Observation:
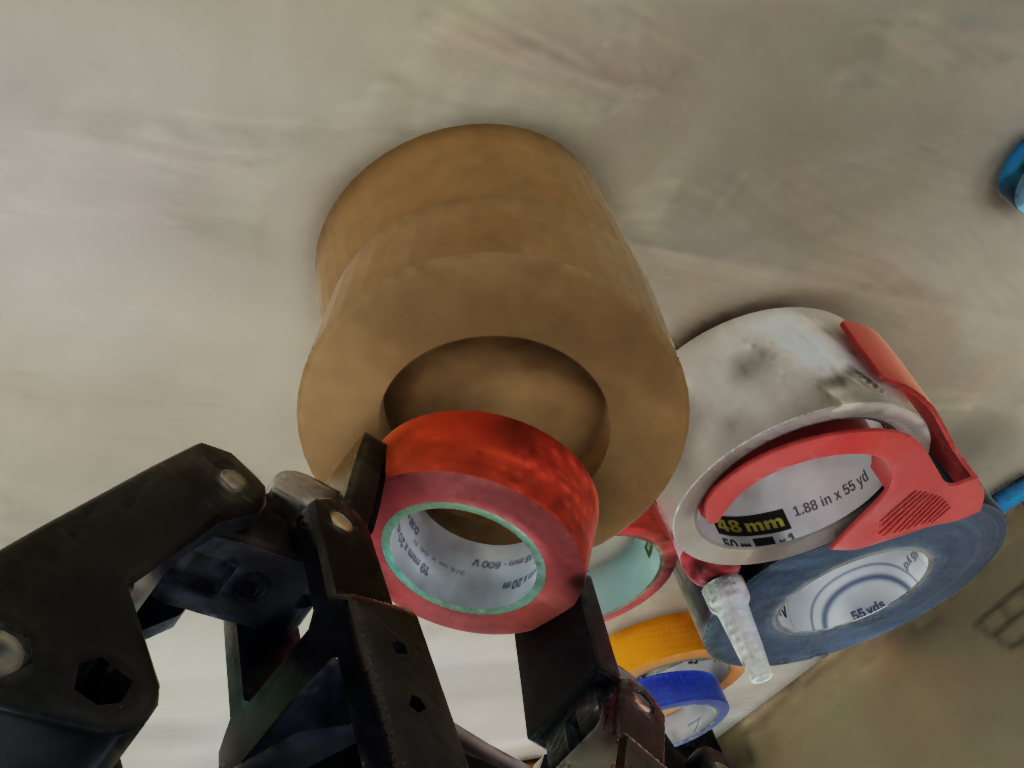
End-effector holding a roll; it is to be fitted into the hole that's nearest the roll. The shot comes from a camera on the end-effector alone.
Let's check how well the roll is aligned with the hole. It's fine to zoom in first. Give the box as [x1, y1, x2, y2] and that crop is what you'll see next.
[270, 200, 760, 690]
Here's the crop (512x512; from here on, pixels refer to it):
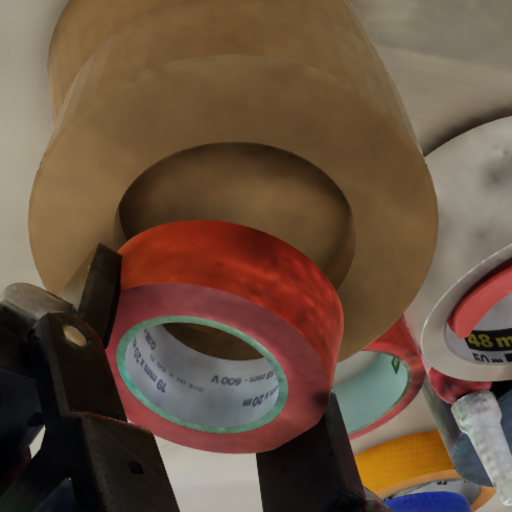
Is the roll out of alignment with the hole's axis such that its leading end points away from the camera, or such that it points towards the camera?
Towards
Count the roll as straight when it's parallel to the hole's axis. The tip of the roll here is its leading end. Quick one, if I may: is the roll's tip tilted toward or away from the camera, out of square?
Toward
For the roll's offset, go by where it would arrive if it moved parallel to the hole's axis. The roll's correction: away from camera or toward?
Toward the camera.
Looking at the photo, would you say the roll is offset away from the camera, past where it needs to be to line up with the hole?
Yes
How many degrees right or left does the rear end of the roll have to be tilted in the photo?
11.5° right.
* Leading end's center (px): [223, 309]
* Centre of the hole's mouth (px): [234, 244]
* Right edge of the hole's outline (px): [355, 245]
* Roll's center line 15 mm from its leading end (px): [207, 361]
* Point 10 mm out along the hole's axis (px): [234, 273]
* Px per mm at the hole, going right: 4.5
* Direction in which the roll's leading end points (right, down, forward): [0.18, -0.60, 0.78]
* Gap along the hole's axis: 8.6 mm
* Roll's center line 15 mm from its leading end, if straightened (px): [222, 358]
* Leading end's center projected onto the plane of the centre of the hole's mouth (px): [223, 284]
